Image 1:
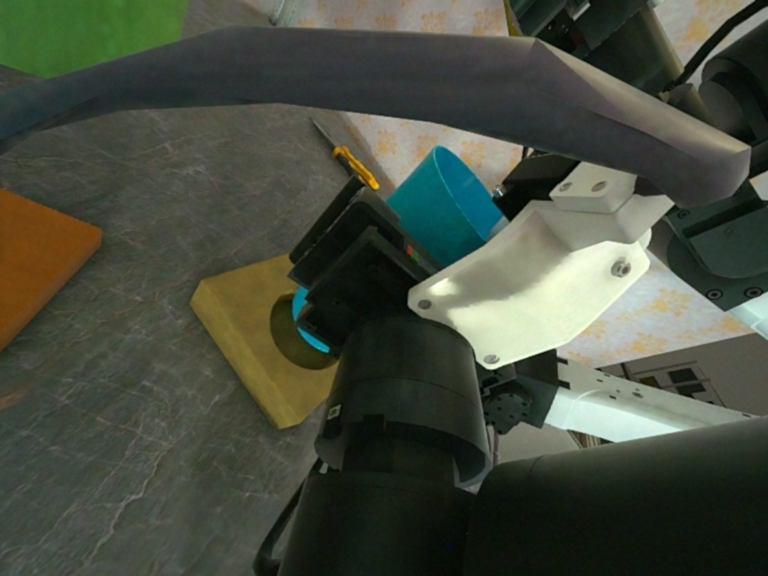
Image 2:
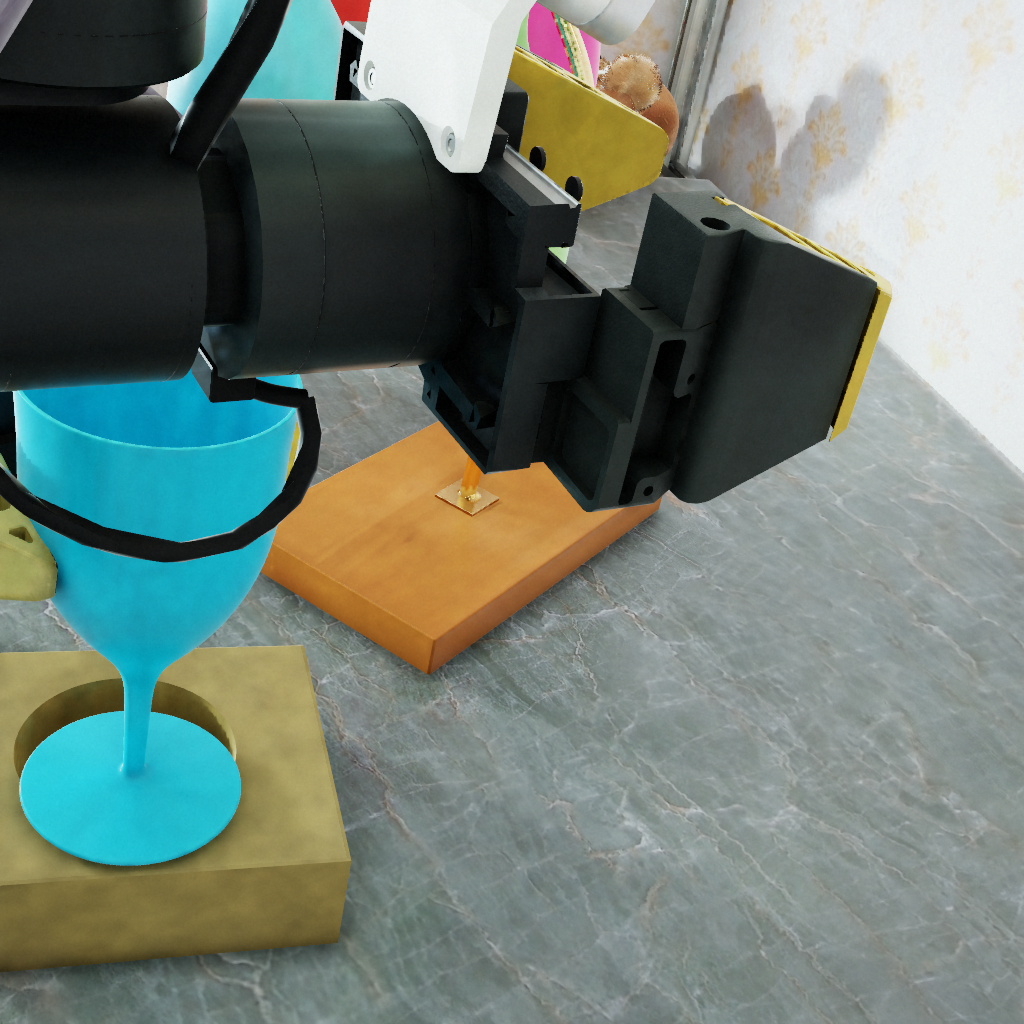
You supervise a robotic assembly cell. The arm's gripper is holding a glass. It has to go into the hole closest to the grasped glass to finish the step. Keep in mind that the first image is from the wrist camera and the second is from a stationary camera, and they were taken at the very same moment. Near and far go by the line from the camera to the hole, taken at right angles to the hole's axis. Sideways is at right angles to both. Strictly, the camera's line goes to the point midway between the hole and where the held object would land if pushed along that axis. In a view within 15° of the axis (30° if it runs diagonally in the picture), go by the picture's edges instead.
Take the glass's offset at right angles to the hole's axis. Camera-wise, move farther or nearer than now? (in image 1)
Nearer
